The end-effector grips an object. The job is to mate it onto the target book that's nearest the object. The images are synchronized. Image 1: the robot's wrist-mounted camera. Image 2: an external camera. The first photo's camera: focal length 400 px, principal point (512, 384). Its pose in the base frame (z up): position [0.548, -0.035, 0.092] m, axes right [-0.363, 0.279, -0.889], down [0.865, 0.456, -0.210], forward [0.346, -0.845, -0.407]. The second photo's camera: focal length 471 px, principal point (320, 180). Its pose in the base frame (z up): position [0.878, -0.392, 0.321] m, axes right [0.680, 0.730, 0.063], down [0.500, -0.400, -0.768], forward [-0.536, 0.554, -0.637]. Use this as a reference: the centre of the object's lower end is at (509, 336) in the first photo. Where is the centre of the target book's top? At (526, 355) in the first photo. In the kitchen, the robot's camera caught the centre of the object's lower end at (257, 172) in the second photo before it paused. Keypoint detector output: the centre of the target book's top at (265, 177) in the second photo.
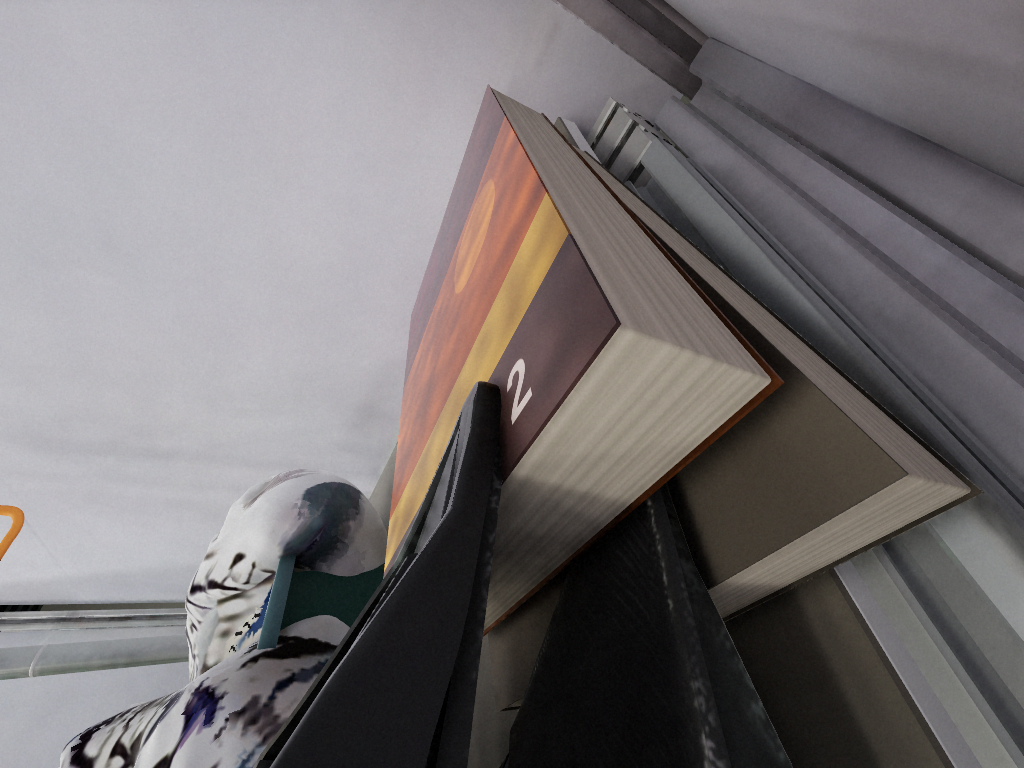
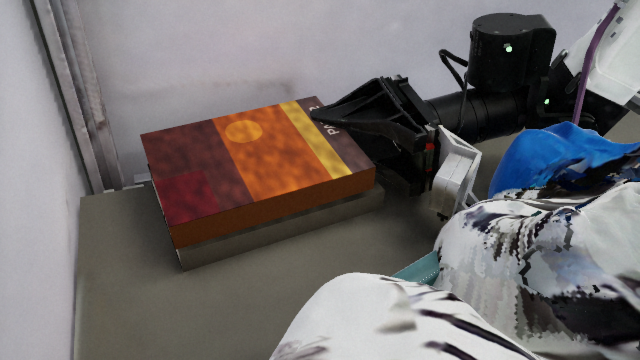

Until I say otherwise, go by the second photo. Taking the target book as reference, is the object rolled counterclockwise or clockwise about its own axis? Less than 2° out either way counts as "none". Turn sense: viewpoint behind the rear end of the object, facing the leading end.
none

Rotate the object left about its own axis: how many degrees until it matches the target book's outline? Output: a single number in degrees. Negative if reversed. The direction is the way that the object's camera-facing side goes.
-1

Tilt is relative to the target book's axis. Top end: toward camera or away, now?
toward

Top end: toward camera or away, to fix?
away

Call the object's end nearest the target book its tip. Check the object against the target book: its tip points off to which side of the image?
Right

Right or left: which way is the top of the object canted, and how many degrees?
Left, 2 degrees

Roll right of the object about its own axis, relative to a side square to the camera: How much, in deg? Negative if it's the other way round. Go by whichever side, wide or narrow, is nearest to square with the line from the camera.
17

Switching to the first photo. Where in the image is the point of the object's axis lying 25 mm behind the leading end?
(450, 318)

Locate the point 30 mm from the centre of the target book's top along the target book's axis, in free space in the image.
(455, 336)

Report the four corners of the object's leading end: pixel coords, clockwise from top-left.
(543, 112), (784, 381), (462, 656), (453, 327)

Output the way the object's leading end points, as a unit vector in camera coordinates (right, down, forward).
[0.90, 0.22, 0.37]

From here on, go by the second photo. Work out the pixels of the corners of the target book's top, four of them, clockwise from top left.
(146, 163), (325, 123), (386, 190), (179, 254)

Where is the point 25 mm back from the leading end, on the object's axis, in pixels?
(255, 152)

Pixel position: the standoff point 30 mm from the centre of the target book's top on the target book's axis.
(264, 152)

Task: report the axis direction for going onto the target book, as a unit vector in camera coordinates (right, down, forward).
[-0.06, 0.77, 0.64]

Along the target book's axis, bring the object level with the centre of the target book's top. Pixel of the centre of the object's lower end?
(257, 177)

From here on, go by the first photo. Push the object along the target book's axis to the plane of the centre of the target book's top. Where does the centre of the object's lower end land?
(524, 340)

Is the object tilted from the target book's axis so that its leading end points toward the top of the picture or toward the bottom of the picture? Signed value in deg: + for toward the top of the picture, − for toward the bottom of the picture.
0
